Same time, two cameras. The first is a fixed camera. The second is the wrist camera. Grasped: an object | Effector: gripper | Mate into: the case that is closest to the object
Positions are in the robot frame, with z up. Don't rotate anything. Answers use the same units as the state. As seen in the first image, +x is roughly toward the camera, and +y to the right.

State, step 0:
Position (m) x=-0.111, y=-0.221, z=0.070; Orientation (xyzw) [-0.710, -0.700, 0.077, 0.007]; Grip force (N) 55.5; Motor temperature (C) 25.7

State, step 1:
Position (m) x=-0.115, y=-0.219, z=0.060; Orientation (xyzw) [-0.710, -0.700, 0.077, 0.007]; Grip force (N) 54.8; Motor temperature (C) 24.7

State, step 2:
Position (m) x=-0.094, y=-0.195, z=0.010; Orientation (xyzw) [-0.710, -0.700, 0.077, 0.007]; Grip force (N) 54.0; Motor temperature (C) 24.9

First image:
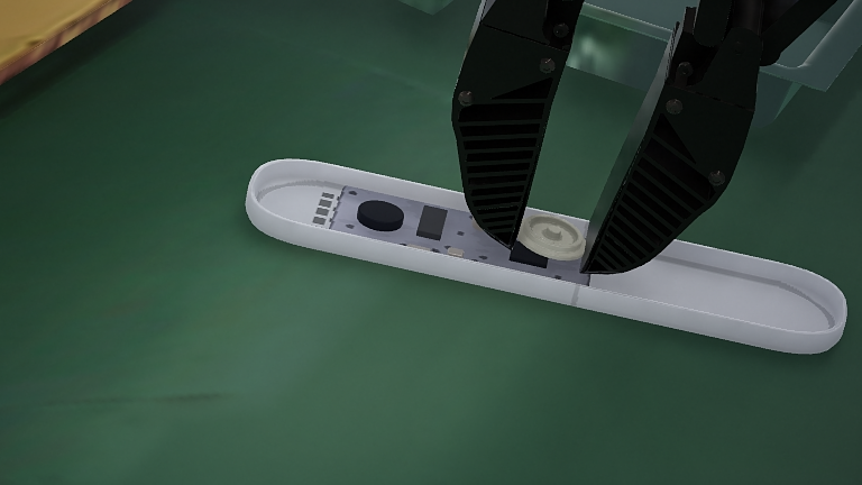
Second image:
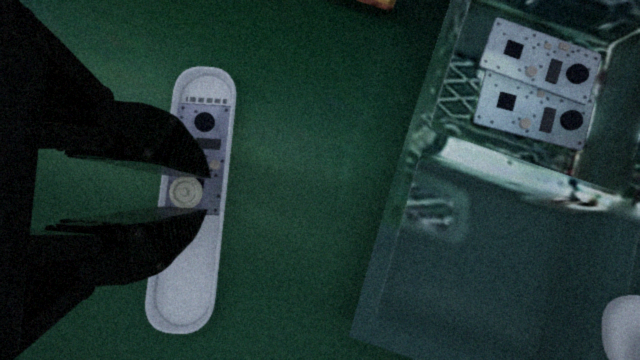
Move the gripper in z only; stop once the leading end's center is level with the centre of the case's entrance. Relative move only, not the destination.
x=0.000, y=0.000, z=-0.003
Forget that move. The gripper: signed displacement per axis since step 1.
x=0.021, y=0.024, z=-0.050
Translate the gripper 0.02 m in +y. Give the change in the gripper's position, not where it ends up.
x=0.000, y=0.020, z=0.000
